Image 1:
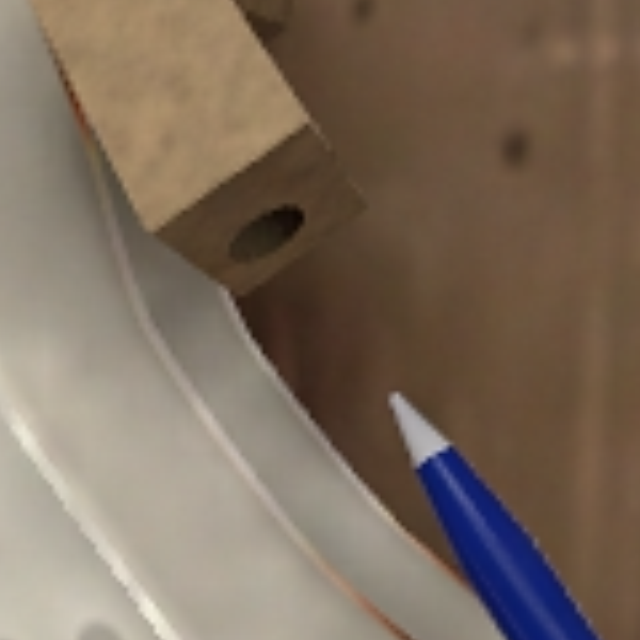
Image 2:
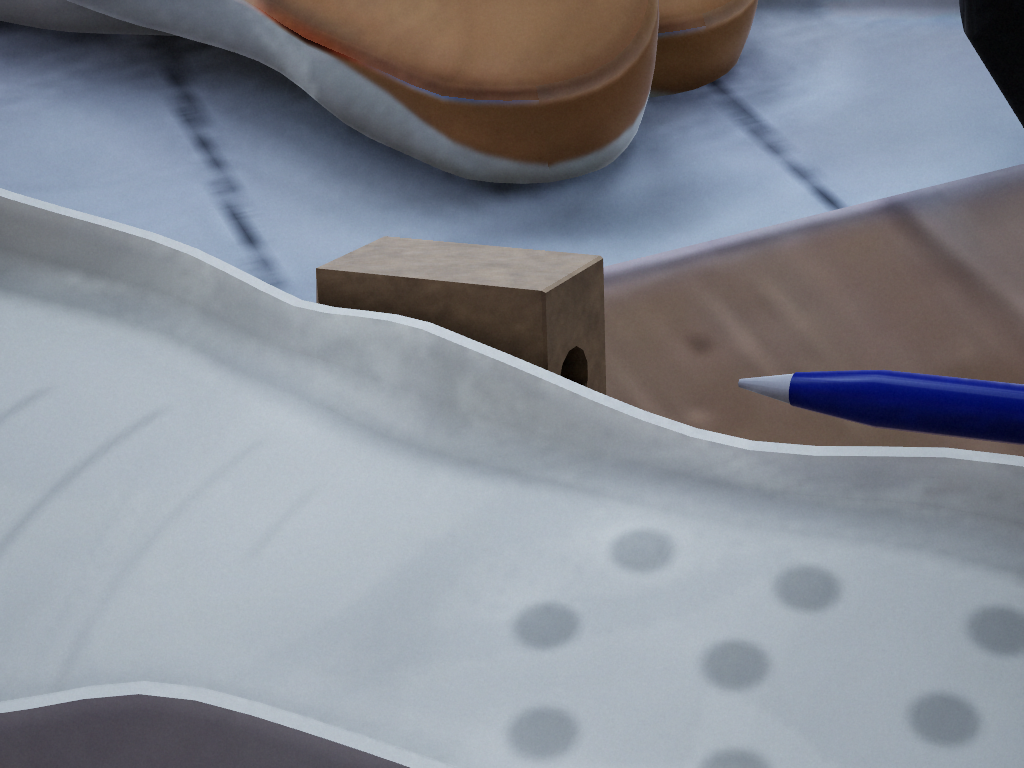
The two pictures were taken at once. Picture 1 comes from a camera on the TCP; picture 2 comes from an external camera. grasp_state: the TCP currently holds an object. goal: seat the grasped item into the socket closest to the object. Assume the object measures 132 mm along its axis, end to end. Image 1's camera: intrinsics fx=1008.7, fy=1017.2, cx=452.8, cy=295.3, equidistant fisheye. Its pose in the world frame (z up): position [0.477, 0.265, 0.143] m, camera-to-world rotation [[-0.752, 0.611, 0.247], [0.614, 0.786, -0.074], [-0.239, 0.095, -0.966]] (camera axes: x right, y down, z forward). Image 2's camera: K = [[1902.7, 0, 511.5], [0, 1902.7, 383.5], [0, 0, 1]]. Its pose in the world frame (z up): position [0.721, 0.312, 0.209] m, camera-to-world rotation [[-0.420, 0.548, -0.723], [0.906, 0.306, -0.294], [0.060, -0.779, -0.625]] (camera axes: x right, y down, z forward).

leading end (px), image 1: [393, 395]
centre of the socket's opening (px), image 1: [266, 234]
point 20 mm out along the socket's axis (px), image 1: [354, 378]
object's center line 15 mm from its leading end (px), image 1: [471, 516]
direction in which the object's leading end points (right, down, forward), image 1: [-0.54, -0.78, 0.31]
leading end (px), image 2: [739, 383]
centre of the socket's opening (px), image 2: [573, 380]
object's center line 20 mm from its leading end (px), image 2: [878, 398]
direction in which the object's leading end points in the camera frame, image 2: [-0.89, -0.11, 0.44]
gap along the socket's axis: 24.5 mm
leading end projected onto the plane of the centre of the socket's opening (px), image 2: [581, 364]
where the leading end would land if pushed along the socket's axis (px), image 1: [281, 216]

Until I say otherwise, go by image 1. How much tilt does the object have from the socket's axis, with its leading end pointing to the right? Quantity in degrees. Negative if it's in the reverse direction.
0

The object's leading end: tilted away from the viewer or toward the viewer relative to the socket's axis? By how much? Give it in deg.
0°

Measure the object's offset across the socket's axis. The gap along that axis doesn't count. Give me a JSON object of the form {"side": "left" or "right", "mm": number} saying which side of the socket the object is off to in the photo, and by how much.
{"side": "right", "mm": 2.5}

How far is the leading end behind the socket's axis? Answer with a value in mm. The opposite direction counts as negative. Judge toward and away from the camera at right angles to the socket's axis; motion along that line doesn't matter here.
-1.9

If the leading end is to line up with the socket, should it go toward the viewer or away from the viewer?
away
